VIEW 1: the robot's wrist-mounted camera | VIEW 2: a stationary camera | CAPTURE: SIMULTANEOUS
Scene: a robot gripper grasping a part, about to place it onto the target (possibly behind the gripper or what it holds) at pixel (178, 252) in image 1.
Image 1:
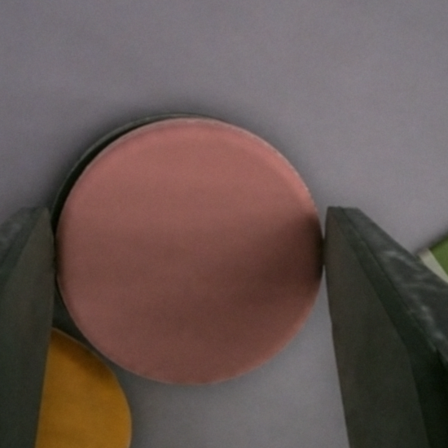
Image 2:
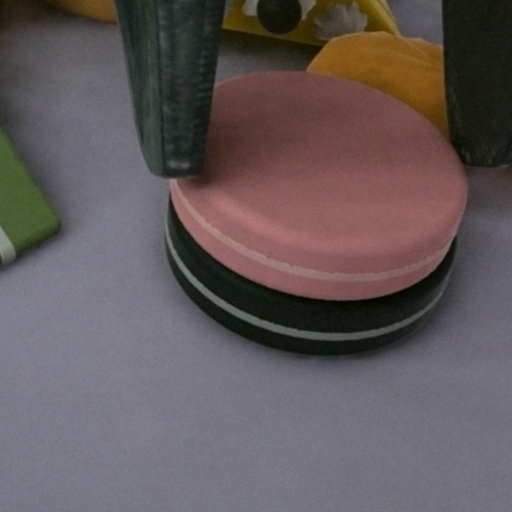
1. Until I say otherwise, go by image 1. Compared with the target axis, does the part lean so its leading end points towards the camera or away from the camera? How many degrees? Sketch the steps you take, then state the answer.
Leading end at [190, 242]
10 mm back along its center line: [189, 259]
If it were straight, that would be at [190, 258]
The difference has a component of 0.5 px away from the camera
At about 5.89 px/mm, that's 0.5 / 5.89 = 0.1 mm
Its rear end leans asin(0.1 / 10) = 1° that way, so its leading end points towards the camera
Answer: Towards, 1°

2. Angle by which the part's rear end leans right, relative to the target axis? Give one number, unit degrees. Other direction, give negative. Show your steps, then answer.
Leading end at [190, 242]
10 mm back along its center line: [189, 259]
If it were straight, that would be at [190, 258]
The difference has a component of 1.3 px left
At about 6.11 px/mm, that's 1.3 / 6.11 = 0.2 mm
Its rear end leans asin(0.2 / 10) = 1° that way, so its leading end points right
Answer: -1

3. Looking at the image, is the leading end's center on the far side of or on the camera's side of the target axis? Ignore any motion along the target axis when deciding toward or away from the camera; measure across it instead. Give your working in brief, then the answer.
Image 1: leading end at [190, 242], target at [178, 252]
Image 2: leading end at [313, 202], target at [319, 201]
Let g be the gap along the axis, d the offset away from image 1's camera, and s the offset to the right in image 1
s ≈ 2.0 mm
In image 1 it looks -1.8 mm out along the axis: 0.28 g + 0.96 d - 0.02 s = -1.8
In image 2 it looks -0.4 mm out along the axis: 0.78 g + 0.56 d - 0.27 s = -0.4
Solving: g = 1.9 mm, d = -2.4 mm
Answer: Camera's side
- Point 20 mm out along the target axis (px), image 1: [177, 288]
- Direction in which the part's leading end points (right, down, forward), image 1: [0.00, -0.19, 0.98]
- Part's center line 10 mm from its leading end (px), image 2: [327, 151]
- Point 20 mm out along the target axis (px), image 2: [344, 98]
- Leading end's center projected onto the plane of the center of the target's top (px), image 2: [311, 212]
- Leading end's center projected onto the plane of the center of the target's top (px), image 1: [190, 239]

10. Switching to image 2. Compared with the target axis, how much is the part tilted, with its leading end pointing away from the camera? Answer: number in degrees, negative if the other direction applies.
-1
